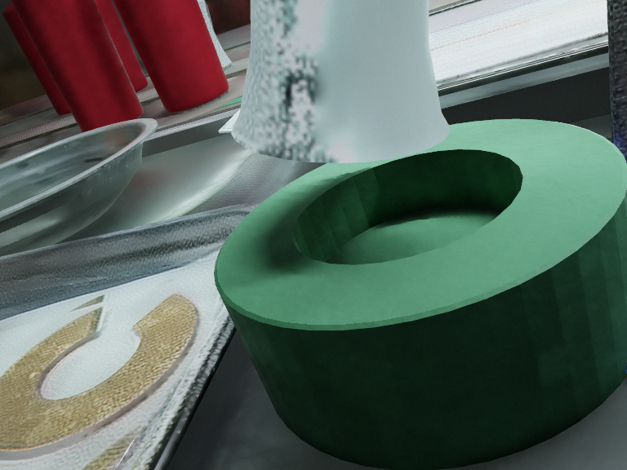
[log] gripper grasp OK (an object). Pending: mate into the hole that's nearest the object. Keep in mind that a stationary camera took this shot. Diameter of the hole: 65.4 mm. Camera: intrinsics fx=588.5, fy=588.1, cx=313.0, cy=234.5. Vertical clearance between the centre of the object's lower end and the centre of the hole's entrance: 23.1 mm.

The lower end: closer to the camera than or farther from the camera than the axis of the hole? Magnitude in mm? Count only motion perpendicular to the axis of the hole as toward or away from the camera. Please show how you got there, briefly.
Lower end at (339, 125), hole at (401, 199)
Gap along the axis ≈ 23.1 mm
Pushed straight in, it lands at (362, 196)
Its miss has a component of 14.7 px farther from the camera
Scale that way ≈ 1.35 px/mm
Offset = 14.7 / 1.35 = 10.9 mm
=> 10.9 mm farther

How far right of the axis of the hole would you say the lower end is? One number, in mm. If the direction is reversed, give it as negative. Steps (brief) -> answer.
Lower end at (339, 125), hole at (401, 199)
Gap along the axis ≈ 23.1 mm
Pushed straight in, it lands at (362, 196)
Its miss has a component of 35.6 px left
Scale that way ≈ 3.45 px/mm
Offset = 35.6 / 3.45 = 10.3 mm
=> -10.3

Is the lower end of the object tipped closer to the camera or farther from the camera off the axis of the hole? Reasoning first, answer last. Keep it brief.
If it were straight, the object would be seen about 75° from end-on
It's seen about 73° from end-on
Its tail end leans 75 - 73 = 2° closer to the camera, so its lower end points farther from the camera
=> farther

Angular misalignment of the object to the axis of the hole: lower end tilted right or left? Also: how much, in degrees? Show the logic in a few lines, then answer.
Lower end at (339, 125)
30 mm back along its center line: (339, 14)
If it were straight, that would be at (304, 20)
The difference has a component of 34.6 px right
At about 3.83 px/mm, that's 34.6 / 3.83 = 9.0 mm
Its tail end leans asin(9.0 / 30) = 17° that way, so its lower end points left
=> 17° left

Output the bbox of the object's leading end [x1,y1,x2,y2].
[232, 98, 449, 163]

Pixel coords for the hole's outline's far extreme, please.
(386, 162)

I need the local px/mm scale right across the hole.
3.6

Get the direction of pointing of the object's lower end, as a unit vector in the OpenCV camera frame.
[0.02, 0.89, 0.46]
